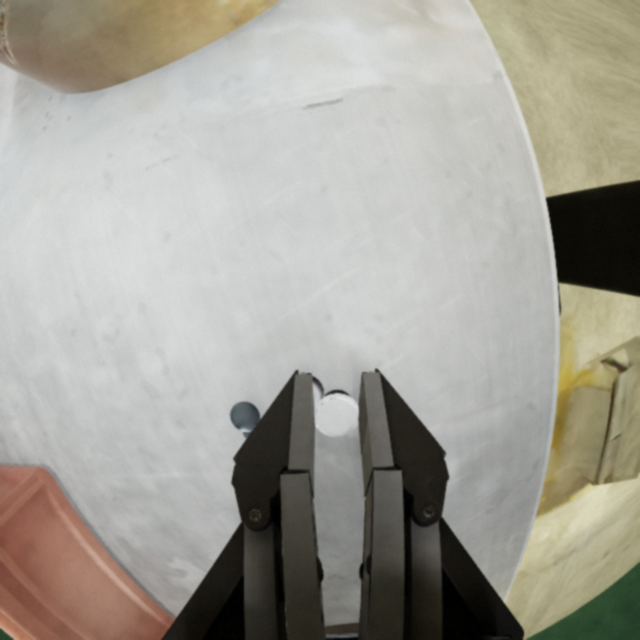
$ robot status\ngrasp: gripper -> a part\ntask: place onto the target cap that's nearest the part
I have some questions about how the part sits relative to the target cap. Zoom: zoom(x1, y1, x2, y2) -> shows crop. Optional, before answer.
zoom(230, 300, 410, 480)
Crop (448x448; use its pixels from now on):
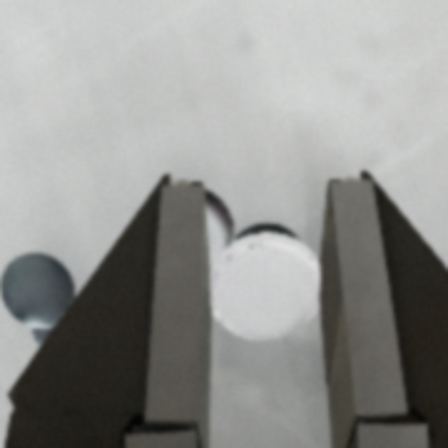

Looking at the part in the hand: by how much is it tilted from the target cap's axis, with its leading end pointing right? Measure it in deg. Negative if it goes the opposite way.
-1

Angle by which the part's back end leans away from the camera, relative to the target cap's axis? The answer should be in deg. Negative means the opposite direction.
0

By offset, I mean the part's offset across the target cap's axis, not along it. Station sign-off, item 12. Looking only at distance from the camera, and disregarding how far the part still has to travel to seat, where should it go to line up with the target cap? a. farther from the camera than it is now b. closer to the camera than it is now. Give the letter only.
a

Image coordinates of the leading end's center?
[265, 285]

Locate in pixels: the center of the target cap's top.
[184, 235]

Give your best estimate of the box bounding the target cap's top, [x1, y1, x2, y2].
[135, 189, 234, 278]

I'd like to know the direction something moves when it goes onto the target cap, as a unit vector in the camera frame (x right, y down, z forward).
[-0.02, -0.19, 0.98]

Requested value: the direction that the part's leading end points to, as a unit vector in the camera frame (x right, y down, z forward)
[-0.03, -0.19, 0.98]

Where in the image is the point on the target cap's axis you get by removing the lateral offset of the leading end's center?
[180, 296]

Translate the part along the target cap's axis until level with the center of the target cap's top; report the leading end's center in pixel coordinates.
[256, 225]
